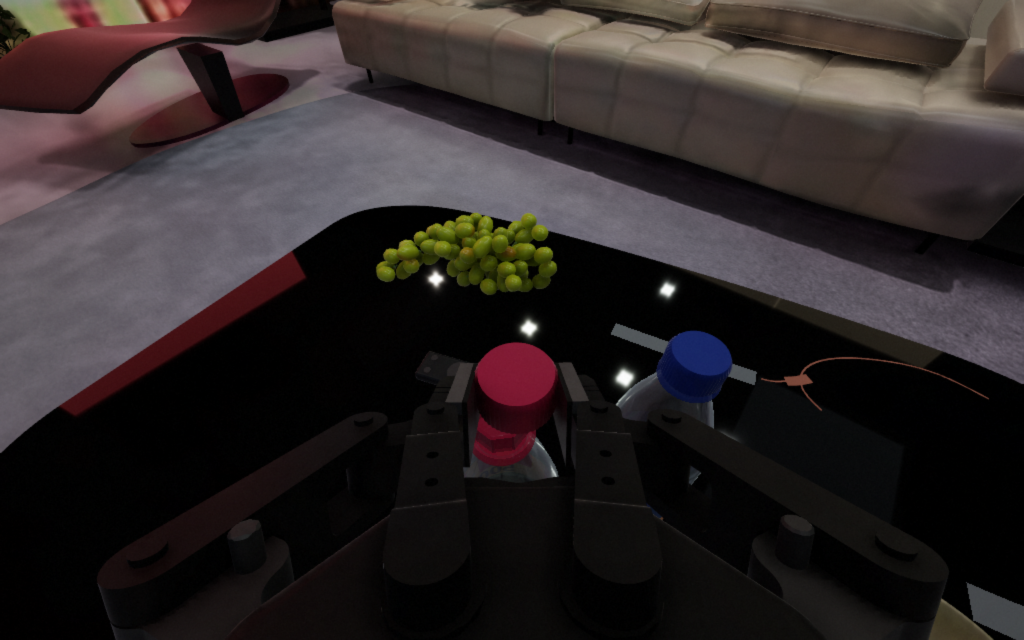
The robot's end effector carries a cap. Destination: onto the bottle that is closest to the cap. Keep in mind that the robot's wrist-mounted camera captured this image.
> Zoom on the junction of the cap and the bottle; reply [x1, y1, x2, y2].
[450, 350, 610, 510]
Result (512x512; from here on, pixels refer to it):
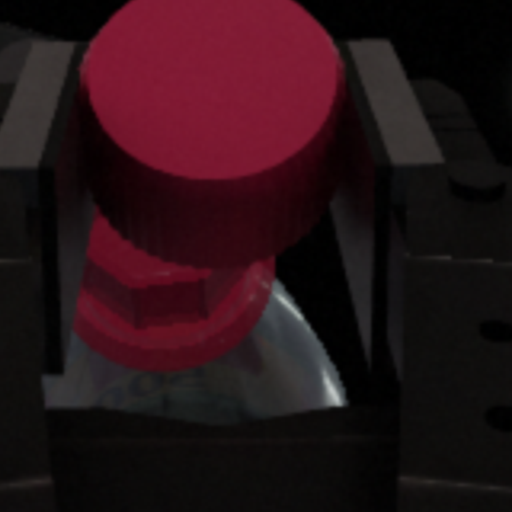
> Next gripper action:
Shift the cap 0.71 cm left and 0.64 cm to the far side. Then guide it straight on.
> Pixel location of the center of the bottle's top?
(158, 202)
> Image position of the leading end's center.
(212, 151)
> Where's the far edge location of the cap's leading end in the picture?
(204, 48)
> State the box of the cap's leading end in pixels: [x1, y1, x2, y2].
[84, 48, 341, 270]
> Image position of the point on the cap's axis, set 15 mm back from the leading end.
(211, 76)
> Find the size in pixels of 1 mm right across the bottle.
7.5
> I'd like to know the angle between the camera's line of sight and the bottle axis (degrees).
29.3 degrees
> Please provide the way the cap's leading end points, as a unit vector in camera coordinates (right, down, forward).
[0.01, 0.69, 0.73]
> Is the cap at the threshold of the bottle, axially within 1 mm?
No
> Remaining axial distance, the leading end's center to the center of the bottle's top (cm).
2.27 cm
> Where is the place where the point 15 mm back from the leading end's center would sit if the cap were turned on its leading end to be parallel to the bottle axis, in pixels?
(210, 78)
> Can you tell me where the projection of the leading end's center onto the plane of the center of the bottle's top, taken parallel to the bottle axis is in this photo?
(215, 243)
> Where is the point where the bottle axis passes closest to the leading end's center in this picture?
(150, 109)
